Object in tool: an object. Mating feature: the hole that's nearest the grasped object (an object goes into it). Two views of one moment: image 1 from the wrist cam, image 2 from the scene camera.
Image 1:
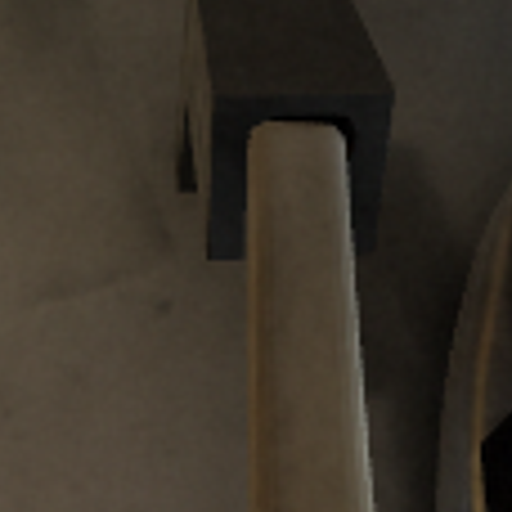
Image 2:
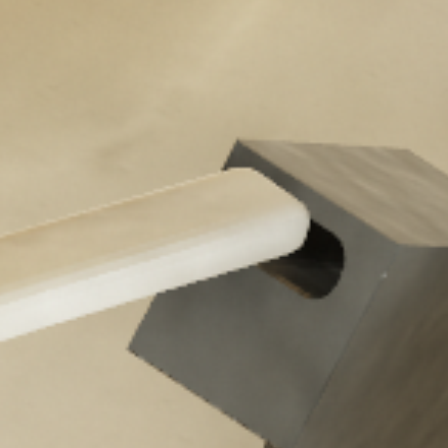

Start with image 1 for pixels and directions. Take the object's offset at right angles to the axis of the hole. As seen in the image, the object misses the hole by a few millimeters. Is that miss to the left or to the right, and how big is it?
To the left, 1.4 mm
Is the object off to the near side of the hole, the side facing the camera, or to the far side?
near
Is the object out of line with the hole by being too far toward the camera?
Yes
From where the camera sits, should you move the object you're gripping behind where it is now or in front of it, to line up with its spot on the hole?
Behind
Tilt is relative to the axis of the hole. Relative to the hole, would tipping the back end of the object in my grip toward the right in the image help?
Yes
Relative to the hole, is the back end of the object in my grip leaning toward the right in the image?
No
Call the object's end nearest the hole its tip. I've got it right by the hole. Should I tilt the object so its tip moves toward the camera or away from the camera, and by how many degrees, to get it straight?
Tip away from the camera, 16°
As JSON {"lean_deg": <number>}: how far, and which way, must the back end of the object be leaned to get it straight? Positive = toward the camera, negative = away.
{"lean_deg": 16}
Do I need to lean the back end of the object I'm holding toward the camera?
Yes.
